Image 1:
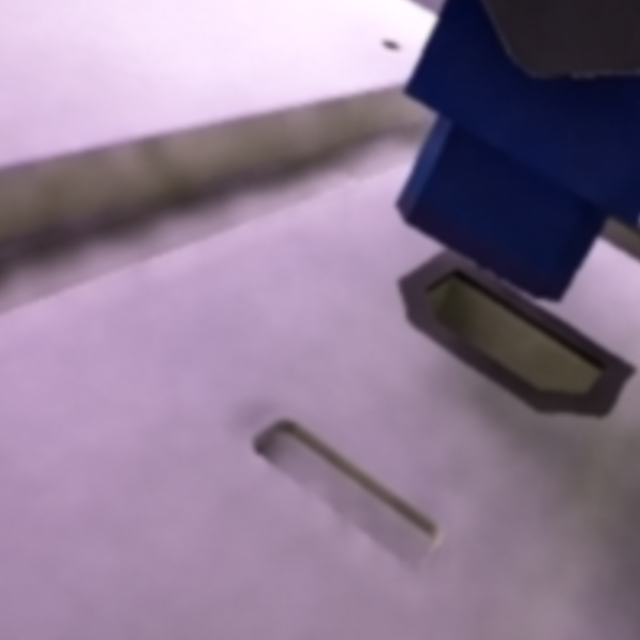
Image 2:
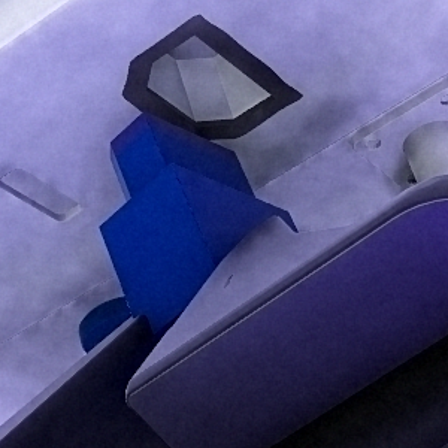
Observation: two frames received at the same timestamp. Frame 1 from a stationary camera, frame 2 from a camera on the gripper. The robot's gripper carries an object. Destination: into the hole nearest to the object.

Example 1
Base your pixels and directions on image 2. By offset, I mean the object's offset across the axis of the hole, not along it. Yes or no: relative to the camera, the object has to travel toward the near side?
No
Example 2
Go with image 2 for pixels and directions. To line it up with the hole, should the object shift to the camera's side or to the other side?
the other side
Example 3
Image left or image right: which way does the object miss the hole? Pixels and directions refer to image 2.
Image left
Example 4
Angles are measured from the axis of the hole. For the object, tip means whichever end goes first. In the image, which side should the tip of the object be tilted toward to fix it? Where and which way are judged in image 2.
Right
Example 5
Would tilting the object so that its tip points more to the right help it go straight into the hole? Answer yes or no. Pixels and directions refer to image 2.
yes
